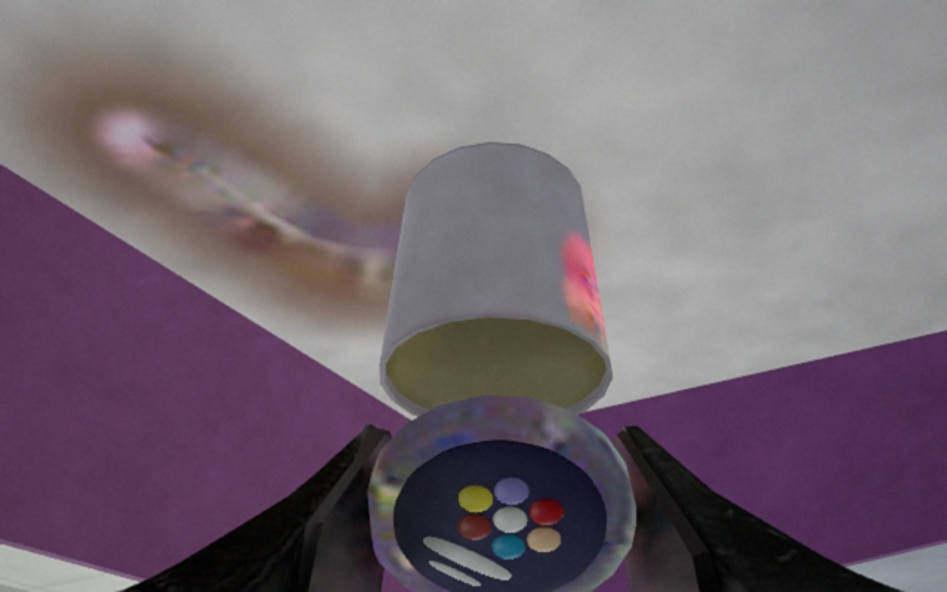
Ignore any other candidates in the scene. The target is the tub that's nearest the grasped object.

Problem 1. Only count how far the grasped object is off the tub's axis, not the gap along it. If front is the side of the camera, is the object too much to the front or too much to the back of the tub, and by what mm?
Too much to the back, 8.5 mm.
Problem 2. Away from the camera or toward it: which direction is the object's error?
Away from the camera.
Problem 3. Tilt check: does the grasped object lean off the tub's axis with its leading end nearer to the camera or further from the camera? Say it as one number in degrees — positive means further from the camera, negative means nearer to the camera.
26
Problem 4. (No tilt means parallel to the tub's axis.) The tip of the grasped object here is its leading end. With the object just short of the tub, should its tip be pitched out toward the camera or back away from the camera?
Out toward the camera
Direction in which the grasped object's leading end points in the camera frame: [0.03, -0.46, 0.89]
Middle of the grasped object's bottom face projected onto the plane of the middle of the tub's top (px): [498, 402]
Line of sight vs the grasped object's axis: 44°
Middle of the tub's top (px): [495, 380]
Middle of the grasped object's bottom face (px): [499, 503]
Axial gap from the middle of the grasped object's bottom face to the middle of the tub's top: 20.6 mm
